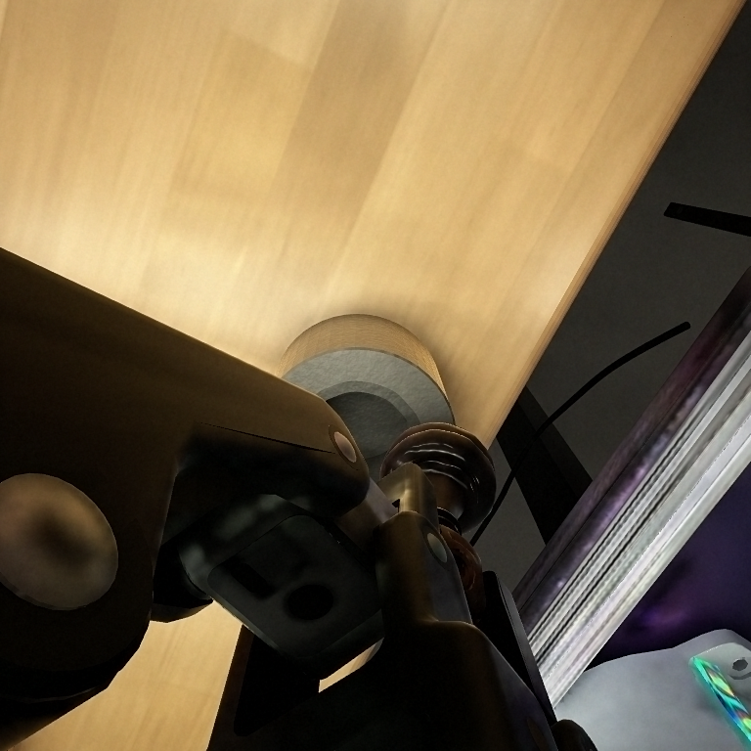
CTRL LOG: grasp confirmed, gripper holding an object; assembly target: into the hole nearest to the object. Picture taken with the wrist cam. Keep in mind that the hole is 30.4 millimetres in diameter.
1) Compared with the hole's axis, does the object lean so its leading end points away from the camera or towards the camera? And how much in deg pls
3 deg away

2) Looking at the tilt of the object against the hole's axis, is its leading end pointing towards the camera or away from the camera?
away

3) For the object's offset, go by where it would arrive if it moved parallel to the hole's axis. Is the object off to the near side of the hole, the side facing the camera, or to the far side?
far

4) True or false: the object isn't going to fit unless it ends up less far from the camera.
True

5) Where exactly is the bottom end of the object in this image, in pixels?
[438, 471]

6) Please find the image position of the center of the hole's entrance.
[356, 443]

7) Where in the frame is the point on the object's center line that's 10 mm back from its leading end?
[436, 491]

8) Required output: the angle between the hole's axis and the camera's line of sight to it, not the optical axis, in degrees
27

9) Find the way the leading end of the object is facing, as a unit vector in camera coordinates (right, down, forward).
[0.15, -0.31, 0.94]

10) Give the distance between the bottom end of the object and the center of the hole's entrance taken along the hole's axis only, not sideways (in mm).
15.7

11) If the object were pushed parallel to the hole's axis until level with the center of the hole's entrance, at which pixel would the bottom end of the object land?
[431, 443]
